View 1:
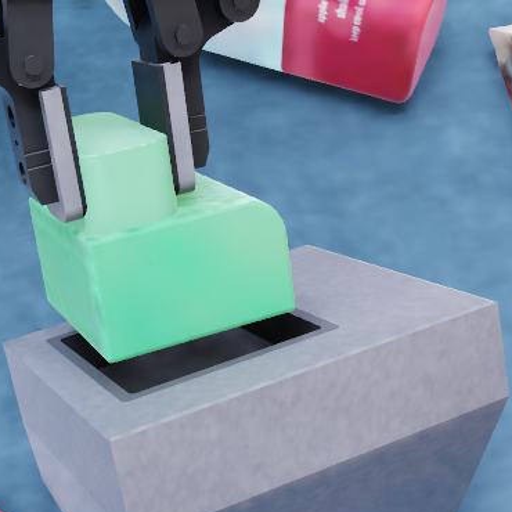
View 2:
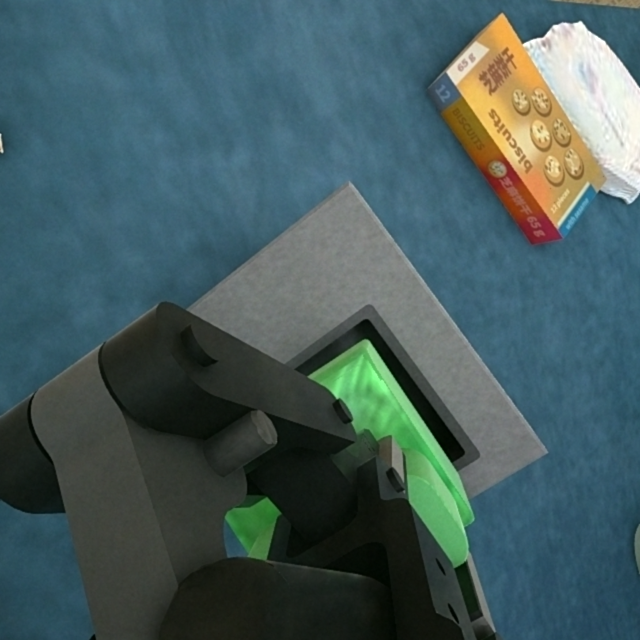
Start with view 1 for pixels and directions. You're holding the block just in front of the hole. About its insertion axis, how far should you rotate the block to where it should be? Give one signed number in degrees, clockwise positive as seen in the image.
-2°
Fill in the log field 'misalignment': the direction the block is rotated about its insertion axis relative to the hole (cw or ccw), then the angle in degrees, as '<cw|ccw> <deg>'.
cw 2
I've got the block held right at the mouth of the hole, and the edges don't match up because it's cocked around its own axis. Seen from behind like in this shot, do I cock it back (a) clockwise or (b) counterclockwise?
b
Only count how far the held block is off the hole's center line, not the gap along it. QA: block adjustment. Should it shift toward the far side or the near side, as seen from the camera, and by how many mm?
Near side, 1.8 mm
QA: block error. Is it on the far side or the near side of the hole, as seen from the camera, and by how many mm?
Far side, 1.8 mm
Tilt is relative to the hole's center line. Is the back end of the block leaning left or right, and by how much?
Right, 3°
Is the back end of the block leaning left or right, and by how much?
Right, 3°
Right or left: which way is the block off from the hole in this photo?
It's off to the left.
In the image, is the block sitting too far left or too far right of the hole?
Left
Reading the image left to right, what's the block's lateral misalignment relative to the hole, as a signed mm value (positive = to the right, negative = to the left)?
-3.8 mm
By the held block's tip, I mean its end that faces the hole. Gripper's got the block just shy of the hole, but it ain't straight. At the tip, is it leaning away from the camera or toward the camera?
Away
